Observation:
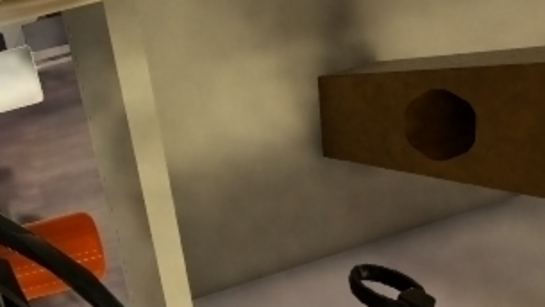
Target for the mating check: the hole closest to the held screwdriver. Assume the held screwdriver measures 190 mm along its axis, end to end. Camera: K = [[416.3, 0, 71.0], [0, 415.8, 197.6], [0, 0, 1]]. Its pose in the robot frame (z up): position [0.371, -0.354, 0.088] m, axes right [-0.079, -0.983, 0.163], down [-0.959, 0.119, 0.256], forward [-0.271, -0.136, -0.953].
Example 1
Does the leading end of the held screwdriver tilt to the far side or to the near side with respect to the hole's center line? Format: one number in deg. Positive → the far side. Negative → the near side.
-1
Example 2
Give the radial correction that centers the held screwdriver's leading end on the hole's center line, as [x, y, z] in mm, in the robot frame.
[8.3, 1.2, -7.0]
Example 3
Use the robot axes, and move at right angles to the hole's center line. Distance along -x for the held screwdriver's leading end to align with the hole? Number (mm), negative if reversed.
-8.3
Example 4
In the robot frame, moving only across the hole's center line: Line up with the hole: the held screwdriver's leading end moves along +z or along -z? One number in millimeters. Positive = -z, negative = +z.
7.0
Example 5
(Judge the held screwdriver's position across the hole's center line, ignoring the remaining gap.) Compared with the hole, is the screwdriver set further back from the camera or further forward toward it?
Further forward
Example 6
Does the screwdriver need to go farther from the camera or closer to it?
Farther from the camera, by 3.3 mm.
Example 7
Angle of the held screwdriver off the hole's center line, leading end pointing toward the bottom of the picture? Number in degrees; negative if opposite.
2
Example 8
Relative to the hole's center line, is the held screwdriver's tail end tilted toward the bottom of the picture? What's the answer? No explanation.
no
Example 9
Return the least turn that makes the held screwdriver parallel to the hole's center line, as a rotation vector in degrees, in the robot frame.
[2, 0, 2]
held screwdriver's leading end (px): (98, 244)
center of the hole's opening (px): (437, 125)
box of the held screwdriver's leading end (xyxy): [90, 212, 107, 276]
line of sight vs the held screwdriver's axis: 83°
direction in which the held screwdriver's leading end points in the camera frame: [0.97, -0.22, 0.08]
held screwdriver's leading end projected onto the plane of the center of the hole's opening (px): (452, 145)
